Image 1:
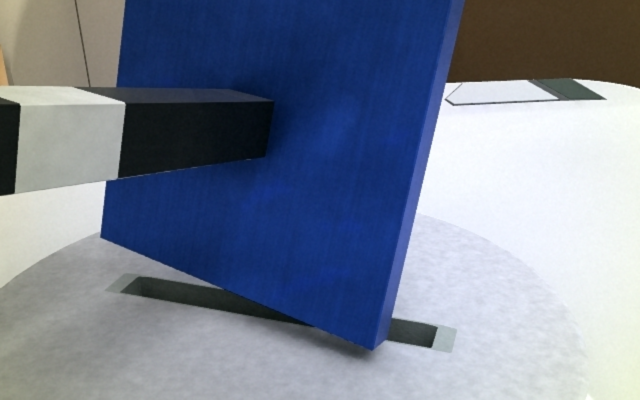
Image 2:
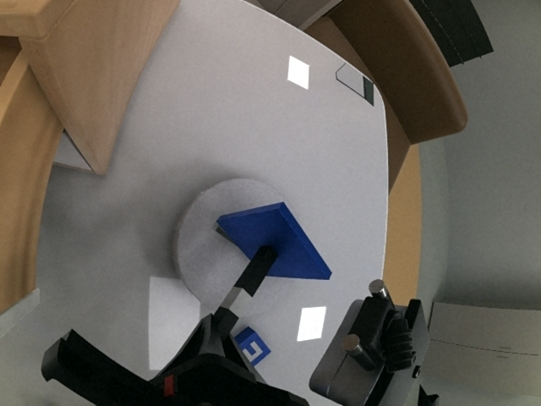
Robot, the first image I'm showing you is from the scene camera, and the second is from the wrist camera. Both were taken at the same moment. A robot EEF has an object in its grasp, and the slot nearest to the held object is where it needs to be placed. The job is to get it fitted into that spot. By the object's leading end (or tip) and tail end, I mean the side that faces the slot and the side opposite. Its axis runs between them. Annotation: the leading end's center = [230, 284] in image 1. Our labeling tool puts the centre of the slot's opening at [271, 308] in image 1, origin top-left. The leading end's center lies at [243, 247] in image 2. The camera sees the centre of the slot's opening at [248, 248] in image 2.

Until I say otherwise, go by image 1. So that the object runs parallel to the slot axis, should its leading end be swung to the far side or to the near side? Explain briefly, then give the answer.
If it were straight, the object would be seen about 60° from end-on
It's seen about 67° from end-on
Its tail end leans 67 - 60 = 7° to the far side, so its leading end points to the near side
Answer: far side
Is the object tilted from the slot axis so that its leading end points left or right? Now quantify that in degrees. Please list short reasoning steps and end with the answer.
Leading end at [230, 284]
50 mm back along its center line: [266, 66]
If it were straight, that would be at [215, 66]
The difference has a component of 51.2 px right
At about 4.89 px/mm, that's 51.2 / 4.89 = 10.5 mm
Its tail end leans asin(10.5 / 50) = 12° that way, so its leading end points left
Answer: left, 12 degrees
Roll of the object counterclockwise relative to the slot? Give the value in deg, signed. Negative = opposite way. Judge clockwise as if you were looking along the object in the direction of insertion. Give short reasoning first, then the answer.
Across its leading end, its midline runs from [110, 235] to [379, 345]
Matched to the slot, that would run from [90, 241] to [390, 333]
So it's rolled about 11° clockwise
Answer: -11
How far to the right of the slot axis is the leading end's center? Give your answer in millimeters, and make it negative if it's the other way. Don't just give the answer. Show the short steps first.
Leading end at [230, 284], slot at [271, 308]
Gap along the axis ≈ 6.9 mm
Pushed straight in, it lands at [232, 310]
Its miss has a component of 38.5 px left
Scale that way ≈ 4.3 px/mm
Offset = 38.5 / 4.3 = 9.0 mm
Answer: -9.0
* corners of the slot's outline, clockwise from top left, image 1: [119, 292], [139, 275], [438, 325], [431, 348]
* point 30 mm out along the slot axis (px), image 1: [265, 189]
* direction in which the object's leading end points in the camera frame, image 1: [-0.18, 0.95, 0.25]
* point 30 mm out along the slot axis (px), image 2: [263, 251]
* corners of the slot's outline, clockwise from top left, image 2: [220, 222], [278, 264], [274, 271], [215, 230]
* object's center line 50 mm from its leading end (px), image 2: [282, 246]
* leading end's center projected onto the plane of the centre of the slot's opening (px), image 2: [240, 247]
